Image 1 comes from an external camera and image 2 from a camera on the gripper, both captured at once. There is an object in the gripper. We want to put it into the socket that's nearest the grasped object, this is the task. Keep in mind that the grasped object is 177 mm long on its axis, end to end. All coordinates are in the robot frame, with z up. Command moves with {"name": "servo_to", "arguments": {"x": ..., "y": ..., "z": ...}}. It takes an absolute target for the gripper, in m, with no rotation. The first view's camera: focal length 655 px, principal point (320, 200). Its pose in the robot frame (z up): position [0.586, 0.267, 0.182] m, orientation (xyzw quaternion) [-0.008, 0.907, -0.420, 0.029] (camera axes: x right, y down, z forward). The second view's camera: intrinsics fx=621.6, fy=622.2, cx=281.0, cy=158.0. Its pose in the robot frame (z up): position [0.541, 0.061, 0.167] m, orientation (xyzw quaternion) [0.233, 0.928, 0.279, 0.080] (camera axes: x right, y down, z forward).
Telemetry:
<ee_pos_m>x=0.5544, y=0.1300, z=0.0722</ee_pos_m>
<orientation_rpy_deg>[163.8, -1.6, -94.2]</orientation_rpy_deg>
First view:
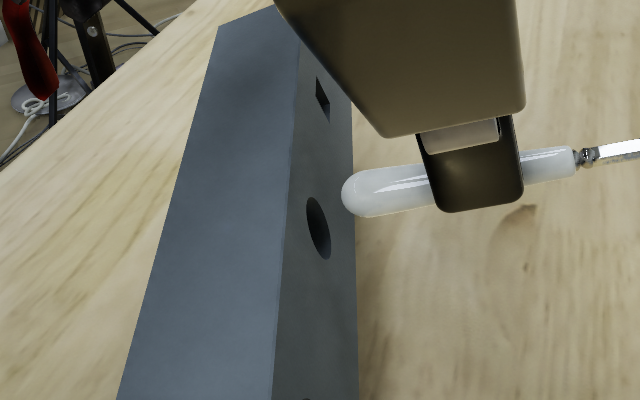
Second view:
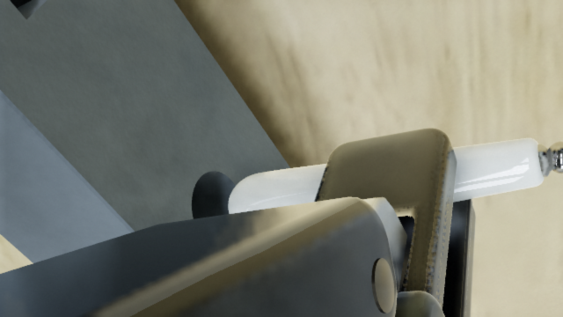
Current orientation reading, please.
[163.8, -1.6, -94.2]

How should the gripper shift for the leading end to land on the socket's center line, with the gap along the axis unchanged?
{"name": "servo_to", "arguments": {"x": 0.5526, "y": 0.1340, "z": 0.0674}}
